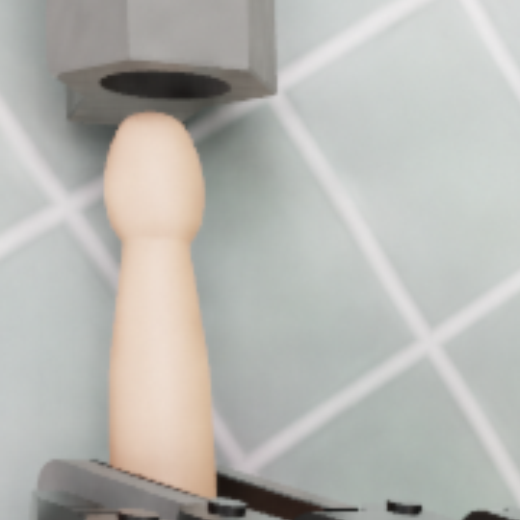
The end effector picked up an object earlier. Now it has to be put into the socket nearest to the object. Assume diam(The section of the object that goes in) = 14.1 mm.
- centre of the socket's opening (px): [165, 85]
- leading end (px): [152, 113]
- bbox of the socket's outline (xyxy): [99, 70, 231, 99]
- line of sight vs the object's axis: 79°
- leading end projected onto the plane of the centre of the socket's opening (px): [151, 88]
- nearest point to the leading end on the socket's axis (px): [166, 111]
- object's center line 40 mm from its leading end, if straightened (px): [161, 398]
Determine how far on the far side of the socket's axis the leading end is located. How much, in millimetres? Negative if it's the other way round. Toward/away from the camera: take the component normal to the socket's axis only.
2.3
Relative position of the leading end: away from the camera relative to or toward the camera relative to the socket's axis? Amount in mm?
away, 2.3 mm
